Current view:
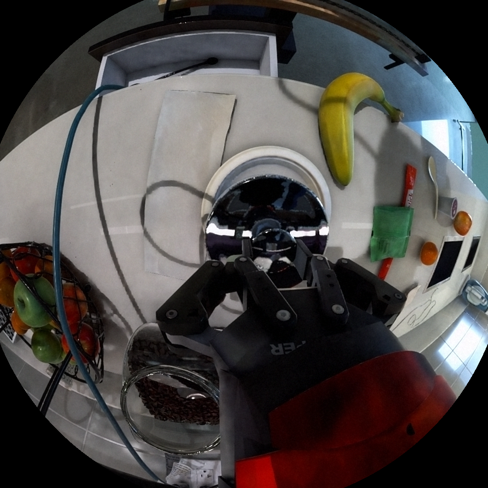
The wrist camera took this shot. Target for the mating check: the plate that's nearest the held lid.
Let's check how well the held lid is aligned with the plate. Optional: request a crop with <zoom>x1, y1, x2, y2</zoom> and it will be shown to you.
<zoom>130, 140, 380, 390</zoom>
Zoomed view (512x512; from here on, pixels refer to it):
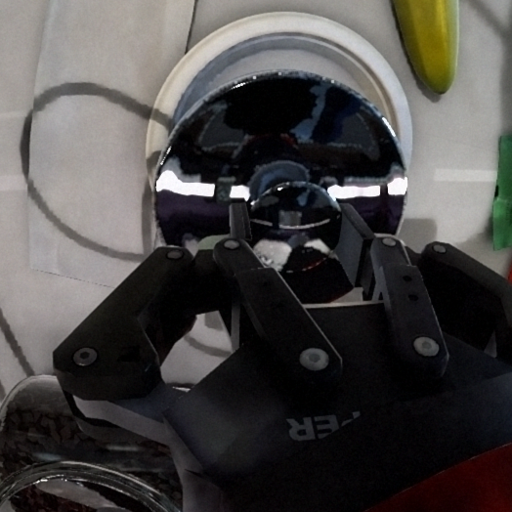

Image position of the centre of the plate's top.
x=292, y=155

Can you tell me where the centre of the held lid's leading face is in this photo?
x=281, y=195

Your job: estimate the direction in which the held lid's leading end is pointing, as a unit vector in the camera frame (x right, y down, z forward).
[-0.02, -0.39, 0.92]

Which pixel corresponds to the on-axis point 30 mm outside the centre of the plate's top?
x=309, y=171

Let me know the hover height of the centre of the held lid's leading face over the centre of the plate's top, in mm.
6

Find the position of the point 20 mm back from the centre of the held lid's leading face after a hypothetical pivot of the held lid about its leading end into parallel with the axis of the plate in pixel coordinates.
x=290, y=209

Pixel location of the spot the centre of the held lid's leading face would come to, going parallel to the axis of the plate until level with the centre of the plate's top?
x=278, y=191

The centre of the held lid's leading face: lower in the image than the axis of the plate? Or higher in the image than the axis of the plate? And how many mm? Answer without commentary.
20 mm lower

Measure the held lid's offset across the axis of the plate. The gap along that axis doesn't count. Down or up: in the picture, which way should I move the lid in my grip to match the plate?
up

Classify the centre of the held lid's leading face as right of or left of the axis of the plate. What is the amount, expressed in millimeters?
7 mm left

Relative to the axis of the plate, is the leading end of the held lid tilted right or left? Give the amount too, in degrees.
5° right

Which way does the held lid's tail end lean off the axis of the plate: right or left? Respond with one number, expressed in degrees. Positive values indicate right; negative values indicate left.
-5
